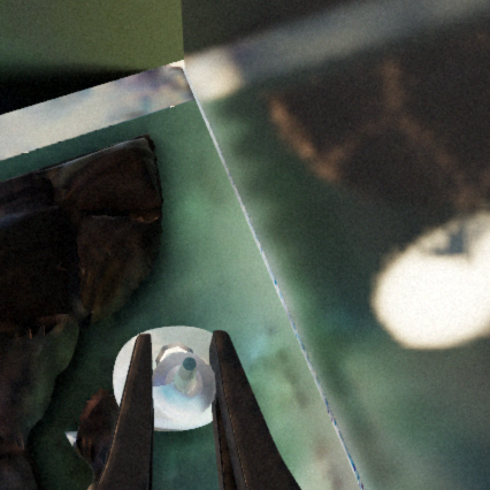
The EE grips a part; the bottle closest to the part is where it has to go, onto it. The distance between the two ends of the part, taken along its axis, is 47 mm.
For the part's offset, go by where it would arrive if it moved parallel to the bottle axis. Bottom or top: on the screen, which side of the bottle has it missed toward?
bottom
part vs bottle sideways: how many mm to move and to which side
2 mm, left
